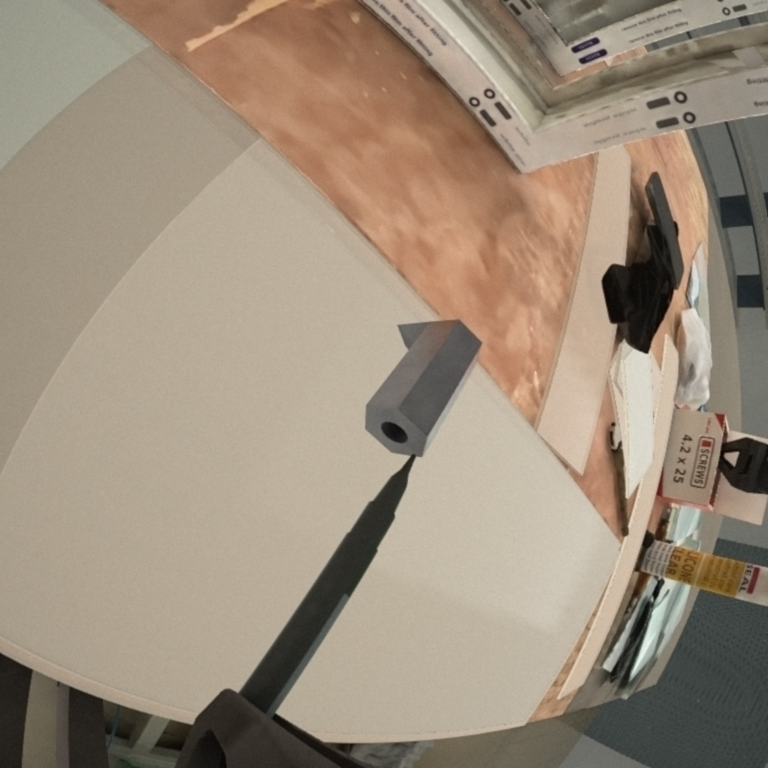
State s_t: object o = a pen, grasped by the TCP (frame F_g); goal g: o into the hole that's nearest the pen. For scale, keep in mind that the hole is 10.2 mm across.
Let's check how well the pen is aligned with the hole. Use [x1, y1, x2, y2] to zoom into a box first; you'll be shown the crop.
[340, 380, 520, 560]
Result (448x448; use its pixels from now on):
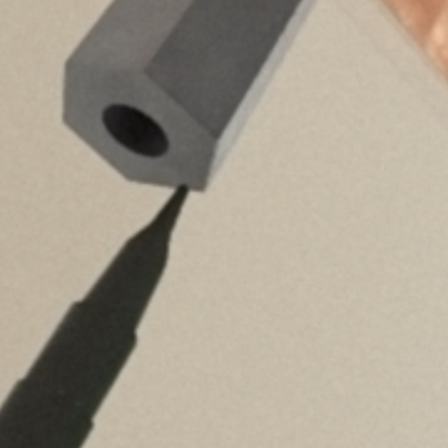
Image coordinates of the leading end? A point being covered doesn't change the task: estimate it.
[187, 183]
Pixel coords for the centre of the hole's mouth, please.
[135, 131]
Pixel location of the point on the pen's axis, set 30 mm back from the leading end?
[73, 373]
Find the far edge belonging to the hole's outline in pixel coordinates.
[125, 148]
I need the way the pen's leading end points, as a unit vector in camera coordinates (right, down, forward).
[0.47, -0.62, 0.63]
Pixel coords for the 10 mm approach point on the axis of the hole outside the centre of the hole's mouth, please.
[97, 186]
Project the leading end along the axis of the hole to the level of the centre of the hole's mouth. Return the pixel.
[202, 158]
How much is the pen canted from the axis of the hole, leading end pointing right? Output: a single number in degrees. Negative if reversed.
-1
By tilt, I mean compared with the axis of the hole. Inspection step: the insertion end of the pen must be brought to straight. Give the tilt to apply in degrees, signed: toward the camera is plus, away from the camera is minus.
2°
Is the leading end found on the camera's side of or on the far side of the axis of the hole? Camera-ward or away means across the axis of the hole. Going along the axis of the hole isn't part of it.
Camera's side
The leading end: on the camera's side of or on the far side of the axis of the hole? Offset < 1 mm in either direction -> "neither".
Camera's side
